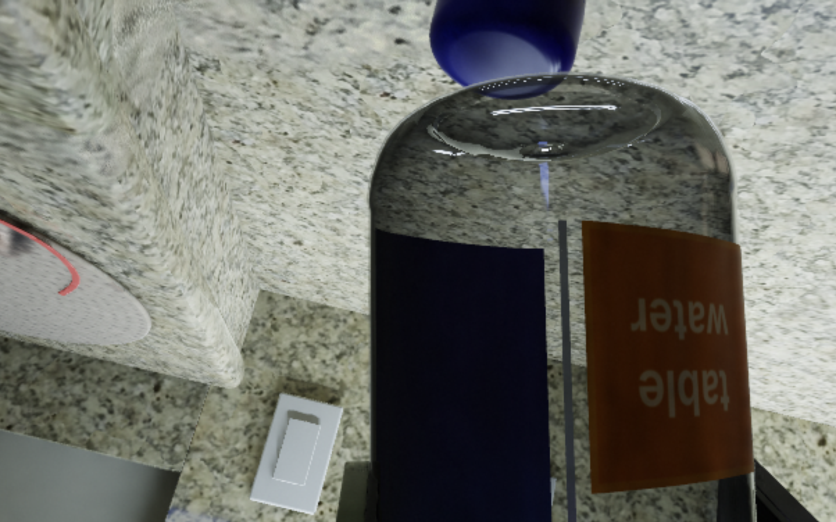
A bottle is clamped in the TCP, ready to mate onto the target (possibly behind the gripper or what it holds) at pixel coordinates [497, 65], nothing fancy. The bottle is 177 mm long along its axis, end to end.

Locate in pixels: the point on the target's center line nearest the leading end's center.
(486,113)
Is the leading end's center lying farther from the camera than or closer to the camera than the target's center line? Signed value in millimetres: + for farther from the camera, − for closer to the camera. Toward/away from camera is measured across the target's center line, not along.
-2.0
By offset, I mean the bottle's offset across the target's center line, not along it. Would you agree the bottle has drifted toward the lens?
Yes
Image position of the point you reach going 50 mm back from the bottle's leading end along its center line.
(552,375)
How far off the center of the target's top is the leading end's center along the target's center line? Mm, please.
11.8 mm
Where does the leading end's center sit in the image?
(545,119)
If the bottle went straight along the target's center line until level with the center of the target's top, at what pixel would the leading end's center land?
(555,70)
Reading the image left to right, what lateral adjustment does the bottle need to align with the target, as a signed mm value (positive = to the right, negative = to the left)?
-11.7 mm
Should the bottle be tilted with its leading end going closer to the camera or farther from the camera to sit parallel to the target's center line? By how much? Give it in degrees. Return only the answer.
farther, 15°
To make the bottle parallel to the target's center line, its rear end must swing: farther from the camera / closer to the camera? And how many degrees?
closer, 15°
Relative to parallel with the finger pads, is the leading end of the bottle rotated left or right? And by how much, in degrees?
0°
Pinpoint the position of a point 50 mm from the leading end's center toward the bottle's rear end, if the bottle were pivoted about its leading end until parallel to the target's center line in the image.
(497,359)
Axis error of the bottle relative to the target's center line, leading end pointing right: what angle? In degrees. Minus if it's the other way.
-13
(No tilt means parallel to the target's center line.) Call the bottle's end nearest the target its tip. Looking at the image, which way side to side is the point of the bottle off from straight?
Left
